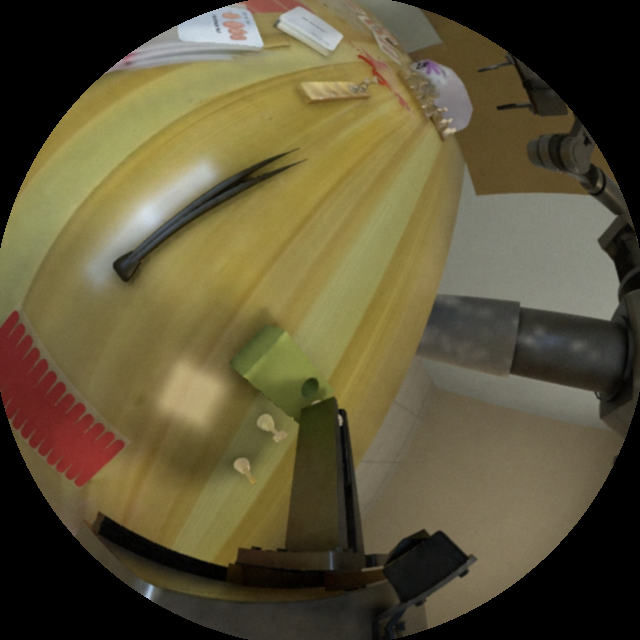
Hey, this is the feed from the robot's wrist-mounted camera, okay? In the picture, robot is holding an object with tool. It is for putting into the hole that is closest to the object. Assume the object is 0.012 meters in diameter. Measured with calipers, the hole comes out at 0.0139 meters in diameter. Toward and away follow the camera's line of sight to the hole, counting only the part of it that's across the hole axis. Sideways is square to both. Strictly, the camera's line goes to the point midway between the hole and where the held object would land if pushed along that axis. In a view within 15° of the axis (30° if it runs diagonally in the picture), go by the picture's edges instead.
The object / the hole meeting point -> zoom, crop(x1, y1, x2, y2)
crop(270, 340, 370, 440)
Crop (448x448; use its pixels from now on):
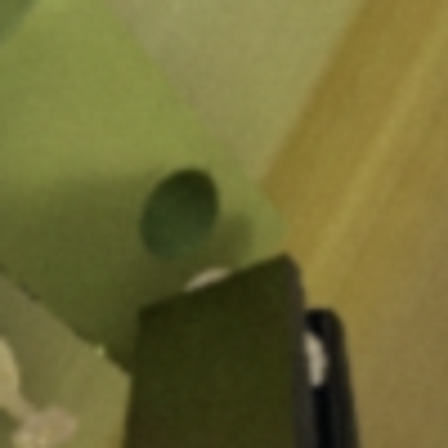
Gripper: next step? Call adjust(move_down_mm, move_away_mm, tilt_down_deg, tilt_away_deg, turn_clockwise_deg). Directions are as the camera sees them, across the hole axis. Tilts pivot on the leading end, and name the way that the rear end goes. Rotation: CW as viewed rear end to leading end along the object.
adjust(-9.3, -11.9, 0, 8, 0)
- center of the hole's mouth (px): [180, 214]
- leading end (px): [210, 307]
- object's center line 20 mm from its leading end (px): [295, 359]
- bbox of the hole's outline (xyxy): [140, 168, 218, 259]
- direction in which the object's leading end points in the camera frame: [-0.56, -0.04, 0.83]
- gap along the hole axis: 3 mm
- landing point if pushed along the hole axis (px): [196, 298]
